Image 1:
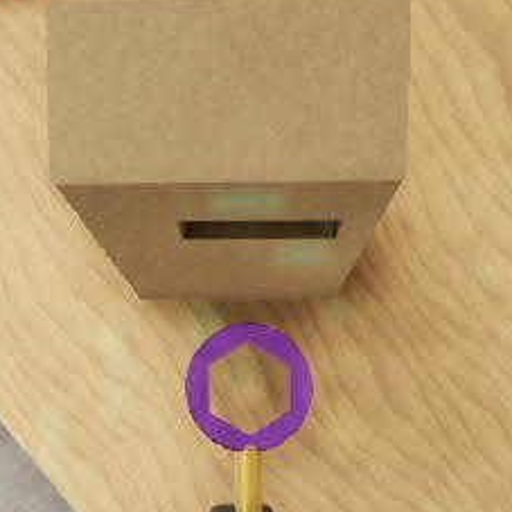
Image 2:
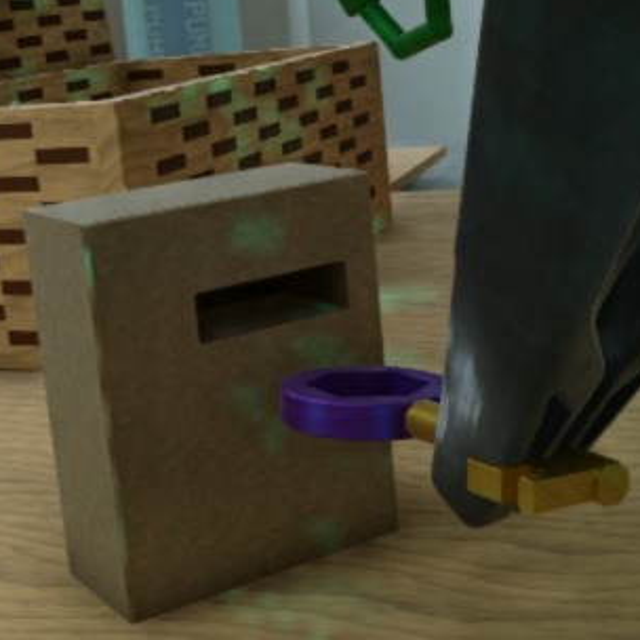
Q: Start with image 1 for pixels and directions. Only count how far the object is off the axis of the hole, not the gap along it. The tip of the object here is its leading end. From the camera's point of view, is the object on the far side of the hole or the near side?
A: The far side
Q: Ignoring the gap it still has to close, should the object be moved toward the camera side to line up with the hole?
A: Yes
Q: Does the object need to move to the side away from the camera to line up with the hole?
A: No
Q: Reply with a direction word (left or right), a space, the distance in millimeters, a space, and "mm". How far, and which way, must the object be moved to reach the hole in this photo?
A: right 2 mm
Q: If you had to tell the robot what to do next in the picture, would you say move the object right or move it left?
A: I'd say move it right.
